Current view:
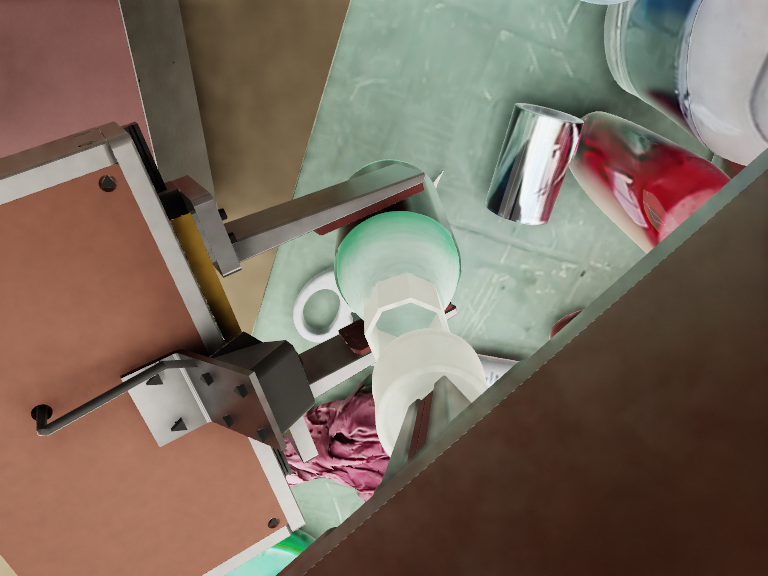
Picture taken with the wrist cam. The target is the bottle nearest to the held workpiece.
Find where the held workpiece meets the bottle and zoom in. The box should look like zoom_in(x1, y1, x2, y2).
zoom_in(320, 230, 520, 430)
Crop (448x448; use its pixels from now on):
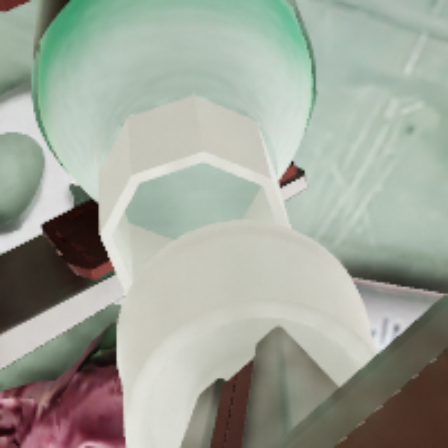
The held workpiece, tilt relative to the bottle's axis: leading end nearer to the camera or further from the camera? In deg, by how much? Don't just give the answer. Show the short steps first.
Leading end at (240, 335)
10 mm back along its center line: (247, 368)
If it were straight, that would be at (249, 385)
The difference has a component of 15.7 px nearer to the camera
At about 6.77 px/mm, that's 15.7 / 6.77 = 2.3 mm
Its tail end leans asin(2.3 / 10) = 13° that way, so its leading end points further from the camera
=> further, 13°
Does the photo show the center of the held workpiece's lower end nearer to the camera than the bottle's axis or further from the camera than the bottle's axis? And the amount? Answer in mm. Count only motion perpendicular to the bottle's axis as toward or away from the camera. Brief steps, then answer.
Leading end at (240, 335), bottle at (197, 237)
Gap along the axis ≈ 15.7 mm
Pushed straight on, it lands at (228, 267)
Its miss has a component of 34.1 px further from the camera
Scale that way ≈ 6.28 px/mm
Offset = 34.1 / 6.28 = 5.4 mm
=> further, 5.4 mm
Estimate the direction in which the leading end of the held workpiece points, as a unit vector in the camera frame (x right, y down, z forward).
[-0.02, -0.24, 0.97]
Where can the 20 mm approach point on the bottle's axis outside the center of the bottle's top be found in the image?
(210, 324)
